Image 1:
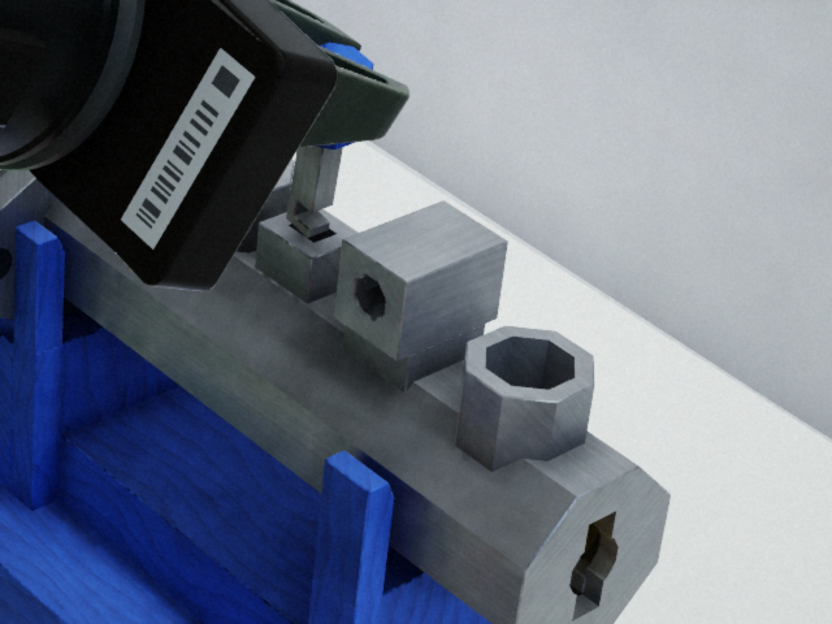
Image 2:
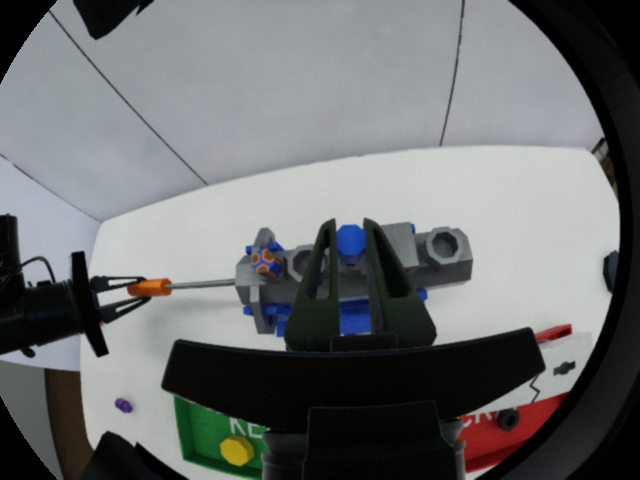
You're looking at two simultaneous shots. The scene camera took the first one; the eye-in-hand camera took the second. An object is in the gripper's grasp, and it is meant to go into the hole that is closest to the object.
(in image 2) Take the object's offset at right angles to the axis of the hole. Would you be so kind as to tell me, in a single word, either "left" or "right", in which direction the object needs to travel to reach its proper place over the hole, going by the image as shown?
left

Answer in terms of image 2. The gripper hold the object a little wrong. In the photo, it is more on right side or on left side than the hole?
Right side

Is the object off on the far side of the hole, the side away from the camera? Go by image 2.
No

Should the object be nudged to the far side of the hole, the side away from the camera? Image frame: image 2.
Yes

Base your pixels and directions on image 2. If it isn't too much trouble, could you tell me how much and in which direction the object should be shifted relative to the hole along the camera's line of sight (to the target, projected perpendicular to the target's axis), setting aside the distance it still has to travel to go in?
3.4 mm away from the camera

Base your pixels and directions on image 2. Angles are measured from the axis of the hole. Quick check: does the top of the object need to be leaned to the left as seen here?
Yes.

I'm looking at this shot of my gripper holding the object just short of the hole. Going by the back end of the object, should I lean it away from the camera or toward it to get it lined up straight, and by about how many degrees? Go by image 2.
Away from the camera, 4°
